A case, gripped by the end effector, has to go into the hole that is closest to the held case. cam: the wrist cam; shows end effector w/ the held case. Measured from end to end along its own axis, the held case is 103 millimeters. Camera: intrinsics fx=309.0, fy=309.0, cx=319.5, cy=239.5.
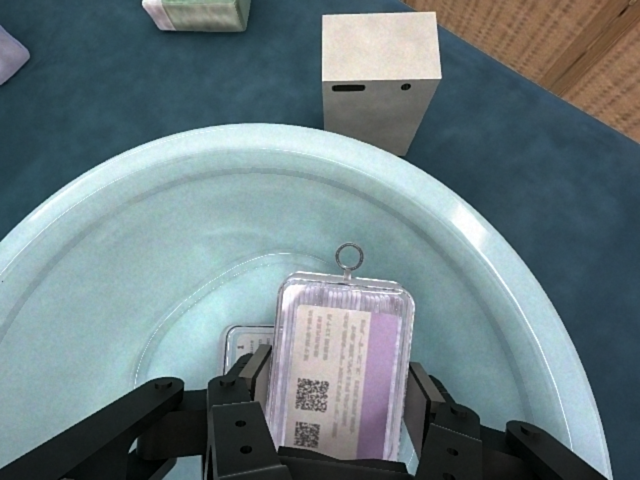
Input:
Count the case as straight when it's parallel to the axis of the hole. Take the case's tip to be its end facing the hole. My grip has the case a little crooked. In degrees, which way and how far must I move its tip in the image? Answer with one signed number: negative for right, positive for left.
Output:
7°

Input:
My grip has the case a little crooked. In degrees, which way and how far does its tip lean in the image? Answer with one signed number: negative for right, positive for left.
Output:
-7°

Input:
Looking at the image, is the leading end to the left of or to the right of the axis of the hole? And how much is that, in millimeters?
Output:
right, 0.1 mm

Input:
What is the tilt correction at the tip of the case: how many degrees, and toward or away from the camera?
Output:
14° away from the camera

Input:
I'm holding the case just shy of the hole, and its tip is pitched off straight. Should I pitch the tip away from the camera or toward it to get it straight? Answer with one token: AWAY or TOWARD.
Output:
AWAY

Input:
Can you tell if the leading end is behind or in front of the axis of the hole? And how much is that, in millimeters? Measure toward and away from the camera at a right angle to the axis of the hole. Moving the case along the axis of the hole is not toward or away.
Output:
behind, 0.7 mm

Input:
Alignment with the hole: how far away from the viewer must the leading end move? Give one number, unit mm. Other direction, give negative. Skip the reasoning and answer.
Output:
-0.7
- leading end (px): (350, 242)
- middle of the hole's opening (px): (348, 88)
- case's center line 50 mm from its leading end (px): (339, 355)
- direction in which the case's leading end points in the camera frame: [0.10, -0.99, -0.02]

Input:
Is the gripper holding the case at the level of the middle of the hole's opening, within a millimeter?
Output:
no
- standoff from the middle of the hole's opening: 77.2 mm
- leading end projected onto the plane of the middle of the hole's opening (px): (348, 89)
